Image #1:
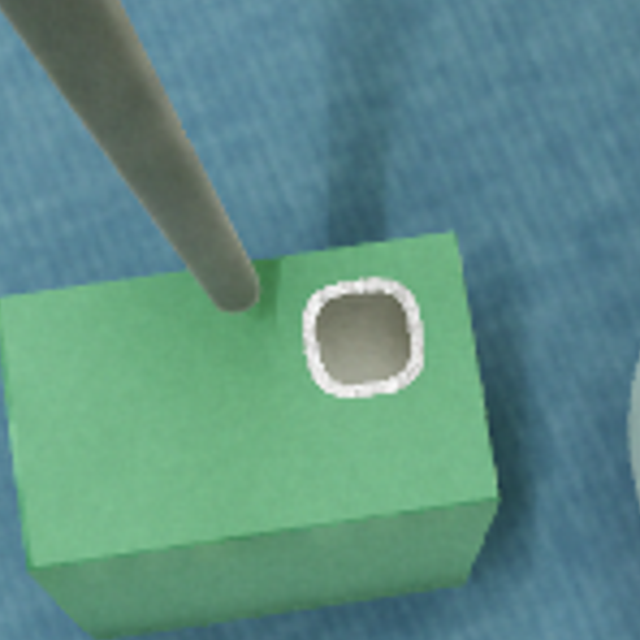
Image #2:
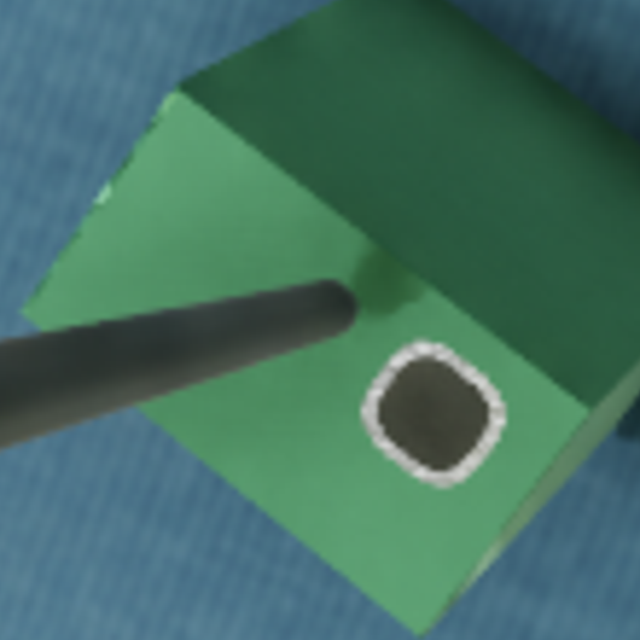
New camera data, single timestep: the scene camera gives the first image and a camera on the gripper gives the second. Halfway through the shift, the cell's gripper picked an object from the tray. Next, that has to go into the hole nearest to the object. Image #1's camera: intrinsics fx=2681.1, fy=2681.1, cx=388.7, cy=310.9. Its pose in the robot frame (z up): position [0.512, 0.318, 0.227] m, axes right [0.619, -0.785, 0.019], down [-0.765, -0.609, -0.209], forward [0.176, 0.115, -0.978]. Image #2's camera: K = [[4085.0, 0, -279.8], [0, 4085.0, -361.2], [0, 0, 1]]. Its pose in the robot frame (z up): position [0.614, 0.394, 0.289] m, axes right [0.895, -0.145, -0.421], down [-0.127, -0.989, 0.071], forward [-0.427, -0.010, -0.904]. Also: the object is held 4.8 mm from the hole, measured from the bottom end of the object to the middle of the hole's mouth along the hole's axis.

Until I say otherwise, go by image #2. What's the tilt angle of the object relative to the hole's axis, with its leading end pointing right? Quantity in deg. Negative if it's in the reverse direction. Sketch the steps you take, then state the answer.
Leading end at (335, 307)
30 mm back along its center line: (146, 356)
If it were straight, that would be at (173, 430)
The difference has a component of 30.2 px left
At about 18.06 px/mm, that's 30.2 / 18.06 = 1.7 mm
Its rear end leans asin(1.7 / 30) = 3° that way, so its leading end points right
Answer: +3
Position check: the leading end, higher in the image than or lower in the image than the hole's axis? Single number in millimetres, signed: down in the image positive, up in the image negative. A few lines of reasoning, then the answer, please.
Leading end at (335, 307), hole at (433, 413)
Gap along the axis ≈ 4.8 mm
Pushed straight in, it lands at (357, 289)
Its miss has a component of 115.7 px up in the image
Scale that way ≈ 16.25 px/mm
Offset = 115.7 / 16.25 = 7.1 mm
Answer: -7.1
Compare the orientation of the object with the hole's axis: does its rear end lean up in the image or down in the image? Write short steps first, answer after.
Leading end at (335, 307)
30 mm back along its center line: (146, 356)
If it were straight, that would be at (173, 430)
The difference has a component of 69.7 px up in the image
At about 18.51 px/mm, that's 69.7 / 18.51 = 3.8 mm
Its rear end leans asin(3.8 / 30) = 7° that way, so its leading end points down in the image
Answer: Up
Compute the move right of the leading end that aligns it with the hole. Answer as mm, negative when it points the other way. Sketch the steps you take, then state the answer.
Leading end at (335, 307), hole at (433, 413)
Gap along the axis ≈ 4.8 mm
Pushed straight in, it lands at (357, 289)
Its miss has a component of 77.3 px left
Scale that way ≈ 16.22 px/mm
Offset = 77.3 / 16.22 = 4.8 mm
Answer: +4.8
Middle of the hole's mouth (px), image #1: (363, 337)
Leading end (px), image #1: (236, 291)
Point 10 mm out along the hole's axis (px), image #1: (365, 306)
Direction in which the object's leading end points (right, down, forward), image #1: [0.11, 0.26, 0.96]
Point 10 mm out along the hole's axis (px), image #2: (387, 455)
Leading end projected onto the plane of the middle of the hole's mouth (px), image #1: (239, 307)
